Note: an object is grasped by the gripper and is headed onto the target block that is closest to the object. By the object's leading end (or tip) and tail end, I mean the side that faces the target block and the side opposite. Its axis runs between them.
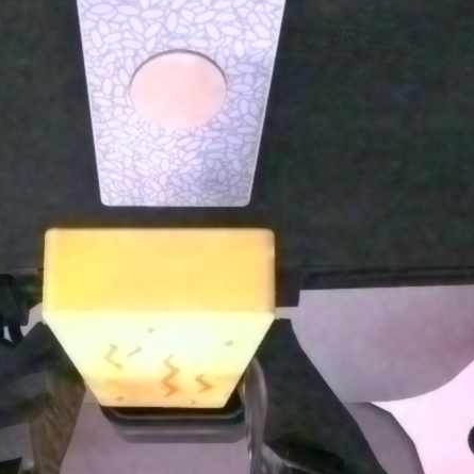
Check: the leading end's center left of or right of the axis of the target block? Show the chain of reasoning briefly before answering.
Leading end at (160, 310), target block at (178, 94)
Gap along the axis ≈ 51.9 mm
Pushed straight on, it lands at (165, 80)
Its miss has a component of 12.6 px left
Scale that way ≈ 5.19 px/mm
Offset = 12.6 / 5.19 = 2.4 mm
Final answer: Left
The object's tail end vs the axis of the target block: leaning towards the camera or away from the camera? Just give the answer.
Away
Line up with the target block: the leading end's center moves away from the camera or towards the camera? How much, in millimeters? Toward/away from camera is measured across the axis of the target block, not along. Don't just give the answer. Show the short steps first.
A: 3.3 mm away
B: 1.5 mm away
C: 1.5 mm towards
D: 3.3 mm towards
Leading end at (160, 310), target block at (178, 94)
Gap along the axis ≈ 51.9 mm
Pushed straight on, it lands at (165, 80)
Its miss has a component of 13.8 px towards the camera
Scale that way ≈ 4.14 px/mm
Offset = 13.8 / 4.14 = 3.3 mm
Final answer: A
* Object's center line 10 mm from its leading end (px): (159, 372)
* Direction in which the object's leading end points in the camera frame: [0.02, -0.98, 0.19]
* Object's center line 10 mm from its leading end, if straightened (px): (159, 366)
